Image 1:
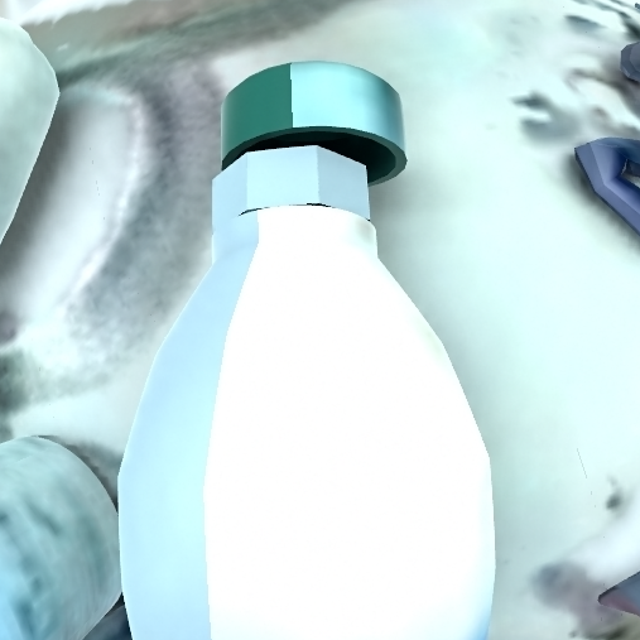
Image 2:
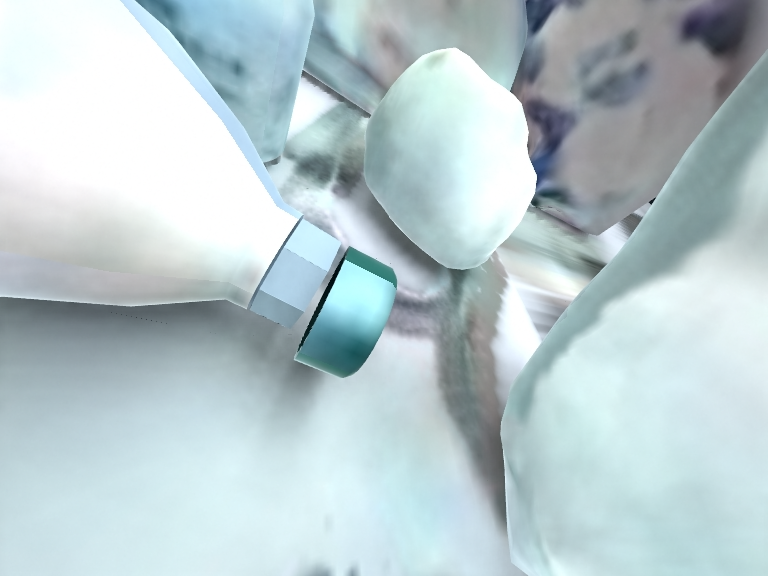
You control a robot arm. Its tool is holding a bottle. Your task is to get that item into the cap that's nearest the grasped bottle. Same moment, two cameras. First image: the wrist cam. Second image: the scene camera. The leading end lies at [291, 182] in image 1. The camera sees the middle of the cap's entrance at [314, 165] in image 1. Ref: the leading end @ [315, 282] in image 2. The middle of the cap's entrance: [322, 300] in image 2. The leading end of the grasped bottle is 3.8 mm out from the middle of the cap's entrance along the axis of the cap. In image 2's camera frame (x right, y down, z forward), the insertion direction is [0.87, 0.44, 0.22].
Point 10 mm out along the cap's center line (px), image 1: [316, 211]
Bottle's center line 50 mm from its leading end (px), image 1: [302, 443]
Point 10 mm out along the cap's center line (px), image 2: [287, 285]
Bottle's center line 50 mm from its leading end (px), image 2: [118, 175]
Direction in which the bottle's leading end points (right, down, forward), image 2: [0.82, 0.48, 0.31]
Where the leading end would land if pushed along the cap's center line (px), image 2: [327, 288]
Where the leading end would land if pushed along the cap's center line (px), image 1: [291, 165]
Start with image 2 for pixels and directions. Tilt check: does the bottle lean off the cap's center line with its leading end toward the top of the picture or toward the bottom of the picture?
Down
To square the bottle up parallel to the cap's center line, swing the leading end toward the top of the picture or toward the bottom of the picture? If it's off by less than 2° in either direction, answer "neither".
Up
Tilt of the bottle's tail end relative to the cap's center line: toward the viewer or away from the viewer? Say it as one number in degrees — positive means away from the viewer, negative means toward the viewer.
-6
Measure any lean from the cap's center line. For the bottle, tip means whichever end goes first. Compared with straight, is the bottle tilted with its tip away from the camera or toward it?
It's tilted with its tip away from the camera.
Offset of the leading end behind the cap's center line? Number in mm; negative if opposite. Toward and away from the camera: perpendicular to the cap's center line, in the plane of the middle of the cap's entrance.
1.9
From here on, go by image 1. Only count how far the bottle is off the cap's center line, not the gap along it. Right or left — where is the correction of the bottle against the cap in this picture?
Right
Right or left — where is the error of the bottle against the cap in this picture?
Left
